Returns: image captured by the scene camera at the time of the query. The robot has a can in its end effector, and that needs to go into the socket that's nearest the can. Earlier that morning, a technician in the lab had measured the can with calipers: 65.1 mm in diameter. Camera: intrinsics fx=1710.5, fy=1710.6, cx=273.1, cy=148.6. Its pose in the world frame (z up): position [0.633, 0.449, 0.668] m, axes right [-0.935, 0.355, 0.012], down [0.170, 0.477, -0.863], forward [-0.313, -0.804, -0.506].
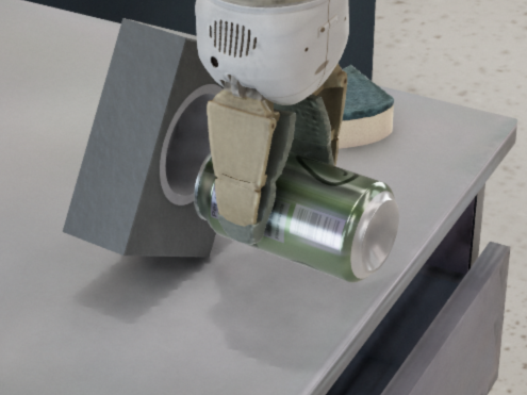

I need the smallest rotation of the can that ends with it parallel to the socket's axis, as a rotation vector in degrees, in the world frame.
[0, 0, 0]
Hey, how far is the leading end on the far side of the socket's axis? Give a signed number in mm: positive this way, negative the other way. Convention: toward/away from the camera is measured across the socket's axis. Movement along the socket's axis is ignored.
-16.1
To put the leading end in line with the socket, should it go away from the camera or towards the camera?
away
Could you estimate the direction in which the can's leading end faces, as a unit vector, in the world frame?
[0.60, -0.80, 0.00]
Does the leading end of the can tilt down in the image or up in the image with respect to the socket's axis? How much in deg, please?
0°
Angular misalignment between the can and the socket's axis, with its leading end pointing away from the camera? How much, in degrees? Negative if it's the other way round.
0
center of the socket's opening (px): (196, 144)
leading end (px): (216, 180)
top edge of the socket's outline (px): (214, 94)
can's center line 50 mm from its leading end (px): (282, 203)
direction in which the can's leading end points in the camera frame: [-0.84, -0.28, 0.46]
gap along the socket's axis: 32.0 mm
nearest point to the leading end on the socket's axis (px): (237, 158)
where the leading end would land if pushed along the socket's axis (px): (176, 166)
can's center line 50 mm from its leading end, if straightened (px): (282, 203)
